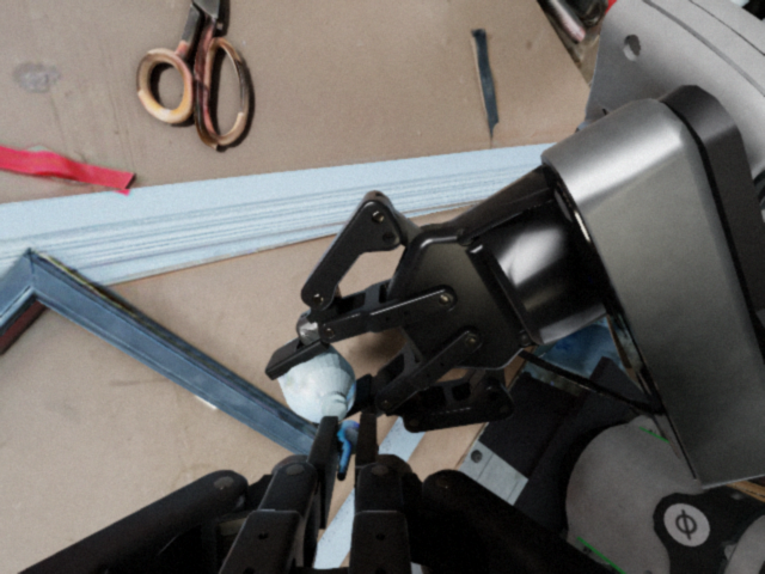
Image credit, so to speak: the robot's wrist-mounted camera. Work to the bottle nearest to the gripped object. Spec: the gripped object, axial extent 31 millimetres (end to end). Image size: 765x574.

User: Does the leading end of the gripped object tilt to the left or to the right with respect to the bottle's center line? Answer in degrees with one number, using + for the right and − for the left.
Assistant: +23.4
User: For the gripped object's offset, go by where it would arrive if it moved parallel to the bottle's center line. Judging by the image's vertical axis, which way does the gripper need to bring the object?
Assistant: Up
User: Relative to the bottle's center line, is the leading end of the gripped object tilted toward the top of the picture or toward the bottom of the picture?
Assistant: down
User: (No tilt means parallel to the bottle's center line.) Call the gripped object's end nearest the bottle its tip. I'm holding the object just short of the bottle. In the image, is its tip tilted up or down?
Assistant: Down
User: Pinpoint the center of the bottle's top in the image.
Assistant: (337, 412)
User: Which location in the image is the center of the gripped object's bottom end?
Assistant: (349, 435)
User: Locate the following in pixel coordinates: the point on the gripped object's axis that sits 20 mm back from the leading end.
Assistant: (343, 458)
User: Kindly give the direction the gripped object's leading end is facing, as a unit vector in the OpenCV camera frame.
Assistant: [0.01, -0.03, 1.00]
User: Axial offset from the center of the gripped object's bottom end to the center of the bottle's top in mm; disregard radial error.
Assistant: 17.8 mm
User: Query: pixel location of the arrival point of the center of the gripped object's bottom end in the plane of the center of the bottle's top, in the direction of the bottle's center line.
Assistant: (336, 417)
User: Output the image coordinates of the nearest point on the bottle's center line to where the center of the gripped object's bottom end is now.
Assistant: (349, 429)
